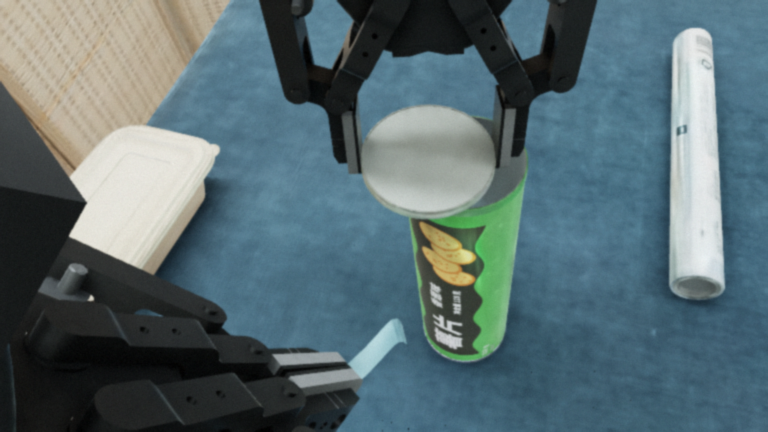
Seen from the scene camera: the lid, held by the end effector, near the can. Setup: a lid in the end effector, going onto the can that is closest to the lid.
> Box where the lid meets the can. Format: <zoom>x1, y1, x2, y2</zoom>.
<zoom>220, 40, 560, 380</zoom>
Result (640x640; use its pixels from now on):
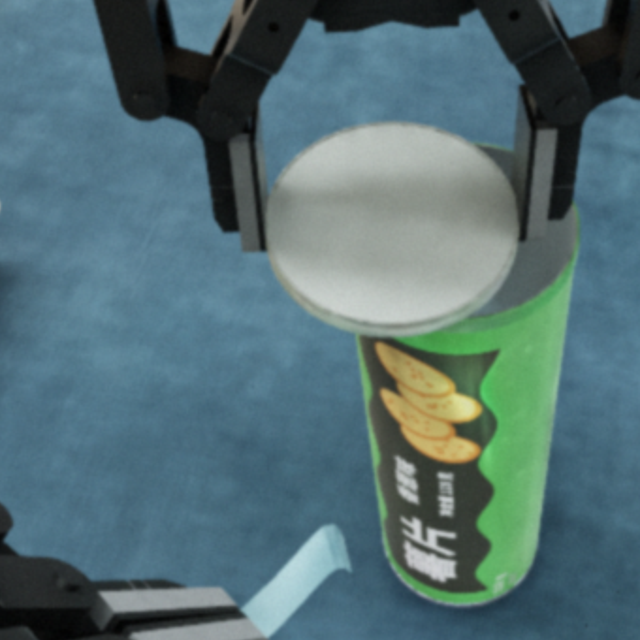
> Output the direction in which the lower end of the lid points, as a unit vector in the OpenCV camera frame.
[0.06, 0.52, 0.85]
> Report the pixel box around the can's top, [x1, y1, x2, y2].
[340, 141, 580, 320]
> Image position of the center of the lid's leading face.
(390, 231)
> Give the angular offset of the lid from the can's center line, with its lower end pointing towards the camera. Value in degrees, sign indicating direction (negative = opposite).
-5
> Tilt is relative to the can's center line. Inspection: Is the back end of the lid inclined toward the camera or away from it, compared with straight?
The back end is inclined 5° toward the camera.
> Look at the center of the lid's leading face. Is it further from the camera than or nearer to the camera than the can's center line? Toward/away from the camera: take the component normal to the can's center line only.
nearer
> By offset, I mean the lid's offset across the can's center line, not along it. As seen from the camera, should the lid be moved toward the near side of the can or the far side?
far
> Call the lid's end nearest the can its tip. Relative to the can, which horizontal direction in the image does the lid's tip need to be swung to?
Right
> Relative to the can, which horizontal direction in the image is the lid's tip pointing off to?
Left
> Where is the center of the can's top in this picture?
(458, 225)
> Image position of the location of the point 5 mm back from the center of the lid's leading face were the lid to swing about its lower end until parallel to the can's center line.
(389, 219)
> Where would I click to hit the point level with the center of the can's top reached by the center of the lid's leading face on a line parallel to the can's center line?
(391, 245)
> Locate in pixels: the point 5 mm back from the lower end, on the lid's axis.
(390, 220)
